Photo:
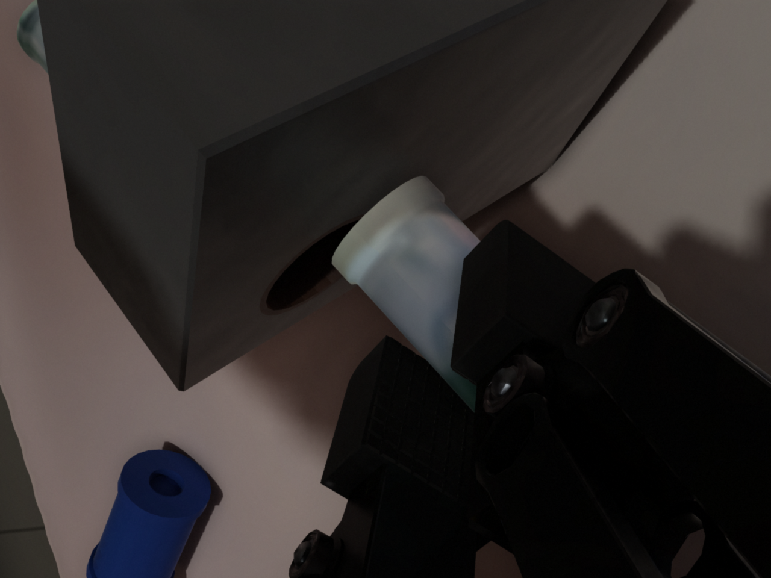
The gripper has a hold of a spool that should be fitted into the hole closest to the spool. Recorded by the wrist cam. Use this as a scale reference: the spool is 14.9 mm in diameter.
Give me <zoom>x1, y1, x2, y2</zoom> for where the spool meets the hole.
<zoom>160, 0, 610, 450</zoom>
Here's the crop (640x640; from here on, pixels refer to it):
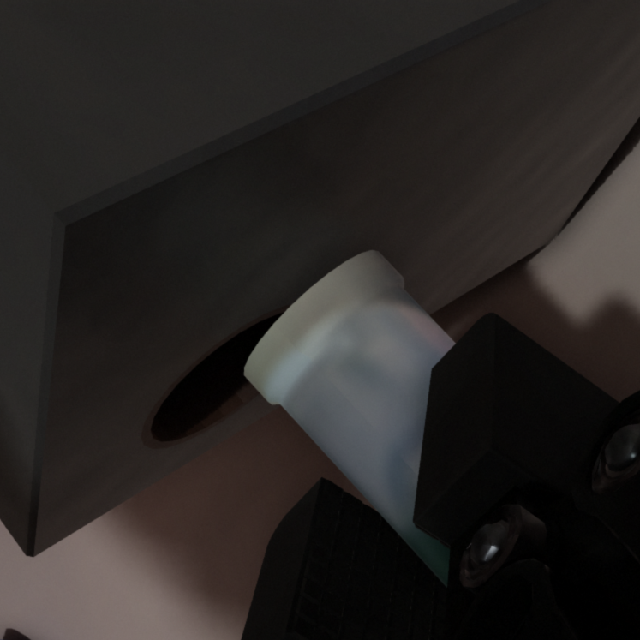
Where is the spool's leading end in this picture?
(312, 315)
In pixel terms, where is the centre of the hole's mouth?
(231, 377)
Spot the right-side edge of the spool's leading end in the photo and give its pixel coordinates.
(379, 254)
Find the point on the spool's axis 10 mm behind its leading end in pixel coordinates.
(394, 404)
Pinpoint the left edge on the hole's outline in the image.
(155, 440)
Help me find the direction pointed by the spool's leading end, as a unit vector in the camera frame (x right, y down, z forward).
[-0.67, -0.73, 0.16]
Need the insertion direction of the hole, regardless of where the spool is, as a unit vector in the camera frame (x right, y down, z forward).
[-0.62, -0.75, 0.23]
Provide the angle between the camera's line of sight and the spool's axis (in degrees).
77 deg
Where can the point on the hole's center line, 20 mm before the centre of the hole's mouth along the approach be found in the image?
(371, 552)
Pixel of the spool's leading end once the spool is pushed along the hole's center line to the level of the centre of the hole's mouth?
(291, 290)
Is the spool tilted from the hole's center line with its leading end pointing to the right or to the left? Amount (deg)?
left, 3 deg
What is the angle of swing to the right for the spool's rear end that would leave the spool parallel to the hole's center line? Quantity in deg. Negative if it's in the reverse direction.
-3
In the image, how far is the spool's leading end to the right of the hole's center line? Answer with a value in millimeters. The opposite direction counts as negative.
9
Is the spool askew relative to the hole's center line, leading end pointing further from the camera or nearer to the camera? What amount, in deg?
nearer, 4 deg
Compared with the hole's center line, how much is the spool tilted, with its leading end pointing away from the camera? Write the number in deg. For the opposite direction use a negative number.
-4
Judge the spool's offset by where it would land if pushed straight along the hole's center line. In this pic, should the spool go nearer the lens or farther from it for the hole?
Farther
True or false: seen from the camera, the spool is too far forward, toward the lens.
True
